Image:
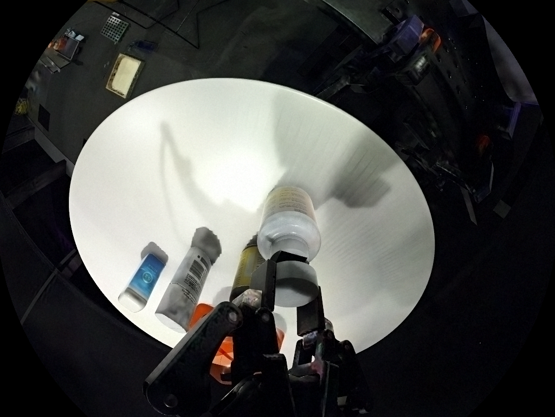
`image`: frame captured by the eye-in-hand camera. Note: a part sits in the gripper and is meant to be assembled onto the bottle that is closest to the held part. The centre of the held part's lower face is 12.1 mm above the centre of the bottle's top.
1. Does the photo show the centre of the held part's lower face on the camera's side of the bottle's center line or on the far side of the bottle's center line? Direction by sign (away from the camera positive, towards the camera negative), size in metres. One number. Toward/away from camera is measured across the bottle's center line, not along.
0.0034

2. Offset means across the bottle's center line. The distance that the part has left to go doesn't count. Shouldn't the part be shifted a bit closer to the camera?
Yes
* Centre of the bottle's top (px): (289,263)
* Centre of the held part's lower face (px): (290,278)
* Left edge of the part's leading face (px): (263,278)
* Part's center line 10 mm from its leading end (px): (290,289)
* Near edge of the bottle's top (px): (289,248)
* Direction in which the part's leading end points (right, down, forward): [0.03, -0.53, 0.85]
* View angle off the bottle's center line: 45°
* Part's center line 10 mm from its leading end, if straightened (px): (290,288)
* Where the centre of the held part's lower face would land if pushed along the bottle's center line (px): (290,266)
